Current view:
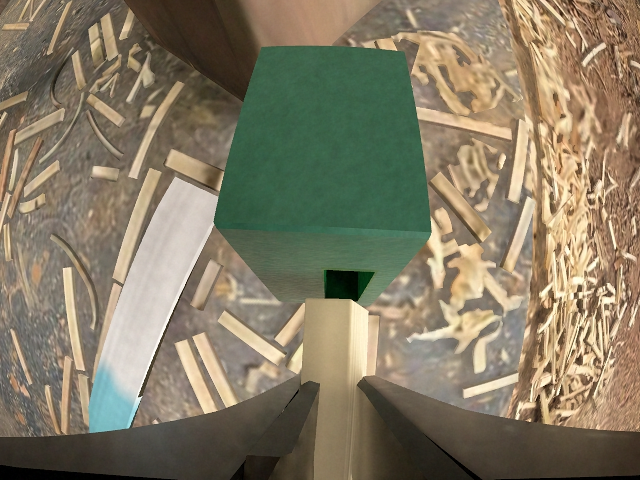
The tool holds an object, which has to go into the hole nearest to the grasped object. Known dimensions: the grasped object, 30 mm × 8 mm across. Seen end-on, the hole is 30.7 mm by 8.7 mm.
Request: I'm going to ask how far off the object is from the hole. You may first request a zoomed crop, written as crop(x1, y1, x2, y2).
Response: crop(190, 180, 490, 480)
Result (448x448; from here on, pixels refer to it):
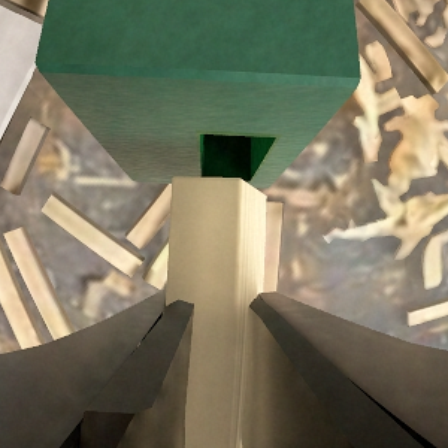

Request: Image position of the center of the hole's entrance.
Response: (230, 163)

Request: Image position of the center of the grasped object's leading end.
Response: (229, 187)

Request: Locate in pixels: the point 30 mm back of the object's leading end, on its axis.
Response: (219, 389)

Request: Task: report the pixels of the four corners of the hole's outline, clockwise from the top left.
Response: (199, 133), (276, 137), (250, 181), (200, 179)

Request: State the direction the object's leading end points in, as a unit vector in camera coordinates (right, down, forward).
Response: [0.05, -0.96, 0.28]

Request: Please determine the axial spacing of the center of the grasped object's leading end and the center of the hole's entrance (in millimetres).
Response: 4 mm

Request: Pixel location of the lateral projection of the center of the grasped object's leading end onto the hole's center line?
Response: (229, 187)

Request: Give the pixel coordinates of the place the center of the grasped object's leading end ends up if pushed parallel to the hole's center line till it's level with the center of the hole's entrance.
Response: (230, 162)

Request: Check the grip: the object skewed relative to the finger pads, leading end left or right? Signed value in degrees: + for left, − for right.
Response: 0

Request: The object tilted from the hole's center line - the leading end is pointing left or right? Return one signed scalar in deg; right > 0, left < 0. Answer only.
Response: -1

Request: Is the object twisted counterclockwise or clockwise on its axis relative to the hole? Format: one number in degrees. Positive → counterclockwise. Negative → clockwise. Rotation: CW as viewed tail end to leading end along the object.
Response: 13

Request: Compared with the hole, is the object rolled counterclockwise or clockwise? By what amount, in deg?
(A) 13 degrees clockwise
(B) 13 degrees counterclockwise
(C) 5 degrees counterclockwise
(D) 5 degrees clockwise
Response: B

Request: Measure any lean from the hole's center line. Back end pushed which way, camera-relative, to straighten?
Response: Toward the camera.

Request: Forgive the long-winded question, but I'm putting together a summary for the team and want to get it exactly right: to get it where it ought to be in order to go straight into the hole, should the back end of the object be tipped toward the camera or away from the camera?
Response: Toward

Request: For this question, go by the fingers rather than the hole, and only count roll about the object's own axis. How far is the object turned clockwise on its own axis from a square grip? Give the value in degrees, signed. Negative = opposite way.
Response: -13
